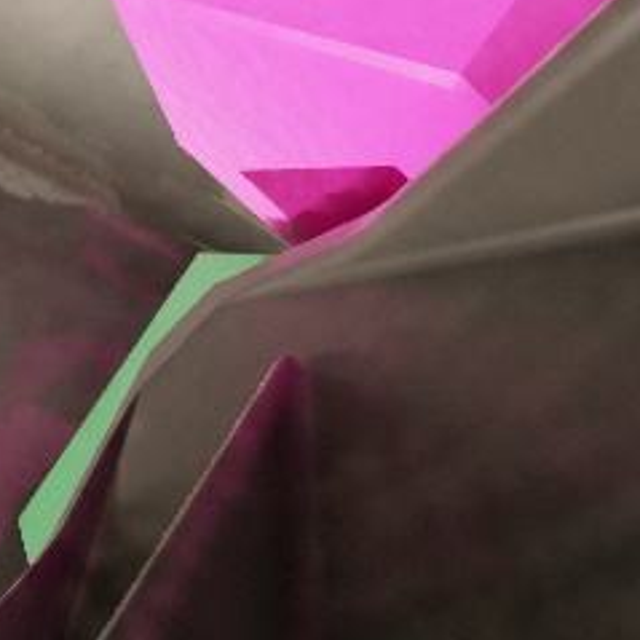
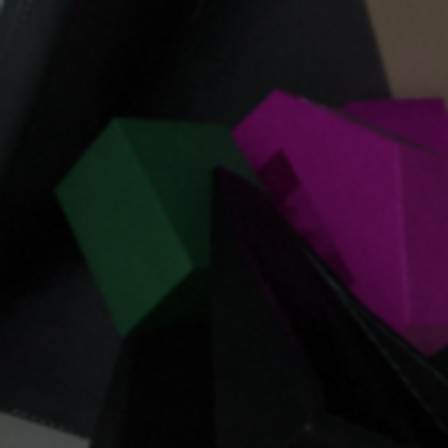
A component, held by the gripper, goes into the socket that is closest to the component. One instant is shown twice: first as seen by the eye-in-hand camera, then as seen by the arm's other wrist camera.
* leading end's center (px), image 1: (335, 317)
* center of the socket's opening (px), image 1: (385, 253)
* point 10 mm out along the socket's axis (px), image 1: (328, 333)
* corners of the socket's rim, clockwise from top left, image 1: (237, 170), (394, 165), (612, 381), (380, 302)
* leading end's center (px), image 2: (230, 217)
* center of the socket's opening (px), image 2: (278, 243)
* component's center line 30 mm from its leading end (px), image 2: (139, 224)
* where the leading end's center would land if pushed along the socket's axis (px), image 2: (247, 219)
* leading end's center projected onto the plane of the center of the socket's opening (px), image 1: (369, 270)

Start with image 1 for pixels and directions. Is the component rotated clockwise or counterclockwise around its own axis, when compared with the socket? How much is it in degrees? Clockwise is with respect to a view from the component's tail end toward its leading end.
0°

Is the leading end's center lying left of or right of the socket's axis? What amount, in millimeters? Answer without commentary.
left, 0.4 mm

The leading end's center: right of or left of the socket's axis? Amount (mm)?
left, 0.4 mm

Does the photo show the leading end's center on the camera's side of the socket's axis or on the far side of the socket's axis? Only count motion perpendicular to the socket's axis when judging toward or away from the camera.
far side

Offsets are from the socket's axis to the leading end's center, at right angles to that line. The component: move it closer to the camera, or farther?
Closer

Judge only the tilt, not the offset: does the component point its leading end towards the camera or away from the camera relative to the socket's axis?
away

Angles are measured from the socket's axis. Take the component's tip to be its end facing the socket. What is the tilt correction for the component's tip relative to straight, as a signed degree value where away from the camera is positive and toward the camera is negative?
-4°

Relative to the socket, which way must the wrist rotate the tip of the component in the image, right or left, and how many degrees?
Right, 6 degrees

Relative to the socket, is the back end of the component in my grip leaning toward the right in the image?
Yes
